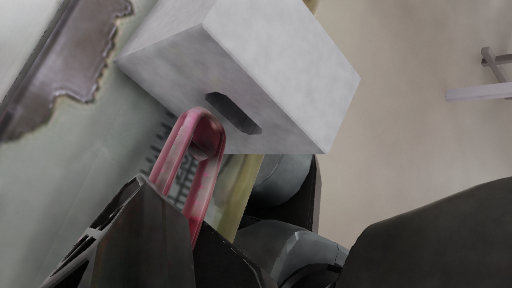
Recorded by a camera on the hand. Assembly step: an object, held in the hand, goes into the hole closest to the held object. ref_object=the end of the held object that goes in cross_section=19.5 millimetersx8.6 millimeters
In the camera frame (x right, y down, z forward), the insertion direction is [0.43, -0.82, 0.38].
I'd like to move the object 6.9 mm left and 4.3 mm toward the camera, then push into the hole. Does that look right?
No. That move goes the wrong way. Swing the object's back end 7° left and 23° away from the camera, pivoting on its leading end. Shift the object 6.9 mm right and 4.3 mm toward the camera. Then push it straight in.
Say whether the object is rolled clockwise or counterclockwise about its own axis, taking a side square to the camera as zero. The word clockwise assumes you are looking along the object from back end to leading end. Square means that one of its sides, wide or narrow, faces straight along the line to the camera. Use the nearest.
clockwise
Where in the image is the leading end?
[208, 118]
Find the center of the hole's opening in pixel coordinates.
[233, 114]
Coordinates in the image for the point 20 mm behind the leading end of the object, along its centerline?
[192, 160]
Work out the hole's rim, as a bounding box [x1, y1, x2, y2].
[204, 91, 261, 134]
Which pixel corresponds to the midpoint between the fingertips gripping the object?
[173, 208]
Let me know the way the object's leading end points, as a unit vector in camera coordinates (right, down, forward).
[0.18, -0.70, 0.69]
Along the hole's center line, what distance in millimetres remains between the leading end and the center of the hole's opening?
4.0 mm
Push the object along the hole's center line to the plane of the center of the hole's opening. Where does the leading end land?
[214, 108]
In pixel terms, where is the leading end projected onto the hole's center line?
[228, 123]
